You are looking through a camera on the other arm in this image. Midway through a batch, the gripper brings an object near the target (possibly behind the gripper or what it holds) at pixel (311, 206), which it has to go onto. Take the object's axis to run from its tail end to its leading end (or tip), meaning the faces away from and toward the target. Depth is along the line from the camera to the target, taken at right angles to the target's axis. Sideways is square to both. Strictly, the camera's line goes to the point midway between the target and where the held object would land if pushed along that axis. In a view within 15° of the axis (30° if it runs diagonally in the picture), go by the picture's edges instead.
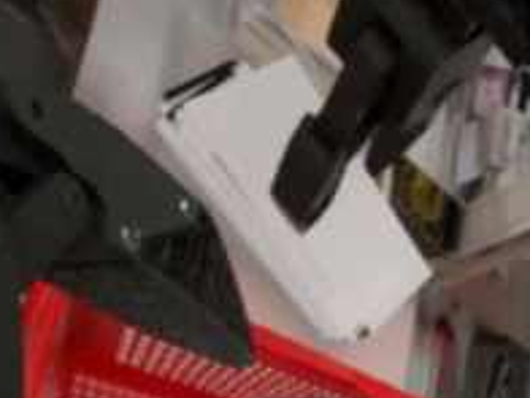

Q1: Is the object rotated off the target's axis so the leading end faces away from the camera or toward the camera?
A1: Away
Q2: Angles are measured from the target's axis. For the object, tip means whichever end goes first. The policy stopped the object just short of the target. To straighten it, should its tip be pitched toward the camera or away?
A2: Its tip should be pitched toward the camera.
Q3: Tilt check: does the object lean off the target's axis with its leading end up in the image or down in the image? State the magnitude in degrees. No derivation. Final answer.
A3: 3° down
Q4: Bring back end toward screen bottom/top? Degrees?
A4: Toward screen bottom, 3°
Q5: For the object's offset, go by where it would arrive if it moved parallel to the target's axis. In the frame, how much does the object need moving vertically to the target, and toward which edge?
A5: 5.7 mm, toward the top edge
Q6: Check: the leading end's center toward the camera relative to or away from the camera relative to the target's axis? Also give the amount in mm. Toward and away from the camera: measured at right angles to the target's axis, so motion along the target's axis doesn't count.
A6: Hard to tell from this view: probably between 2.0 mm toward and 10.0 mm away. A closer look or another angle would help.
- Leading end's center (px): [334, 201]
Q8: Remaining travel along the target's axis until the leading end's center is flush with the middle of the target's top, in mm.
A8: Hard to tell from this far: about 0 to 30 mm. A closer look would help.
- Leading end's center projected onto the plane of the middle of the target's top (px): [319, 211]
